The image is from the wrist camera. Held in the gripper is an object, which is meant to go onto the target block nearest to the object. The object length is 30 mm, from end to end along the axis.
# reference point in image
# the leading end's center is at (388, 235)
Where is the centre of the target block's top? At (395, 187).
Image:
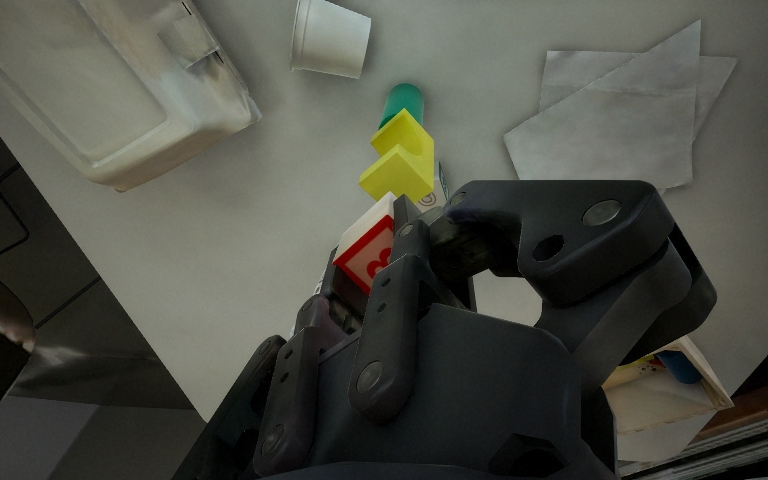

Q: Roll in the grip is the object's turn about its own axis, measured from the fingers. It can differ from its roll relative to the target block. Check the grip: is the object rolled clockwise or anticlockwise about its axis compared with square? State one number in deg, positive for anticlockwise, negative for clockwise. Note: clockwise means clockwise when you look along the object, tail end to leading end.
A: 3
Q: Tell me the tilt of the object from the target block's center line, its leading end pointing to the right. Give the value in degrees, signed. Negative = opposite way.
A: -1
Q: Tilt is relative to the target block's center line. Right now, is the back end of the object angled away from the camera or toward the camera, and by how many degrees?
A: Toward the camera, 16 degrees
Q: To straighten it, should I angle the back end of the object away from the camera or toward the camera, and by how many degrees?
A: Away from the camera, 16 degrees
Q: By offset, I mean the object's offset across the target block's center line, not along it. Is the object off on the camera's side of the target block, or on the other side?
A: the other side
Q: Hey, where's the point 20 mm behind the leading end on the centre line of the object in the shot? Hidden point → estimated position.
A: (387, 254)
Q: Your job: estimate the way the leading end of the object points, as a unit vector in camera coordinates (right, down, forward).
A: [0.04, -0.40, 0.92]
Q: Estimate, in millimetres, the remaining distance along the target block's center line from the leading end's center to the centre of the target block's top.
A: 38.9 mm
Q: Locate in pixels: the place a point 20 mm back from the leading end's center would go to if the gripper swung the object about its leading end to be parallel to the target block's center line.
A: (384, 265)
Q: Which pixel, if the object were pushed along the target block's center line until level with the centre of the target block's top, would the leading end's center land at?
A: (395, 190)
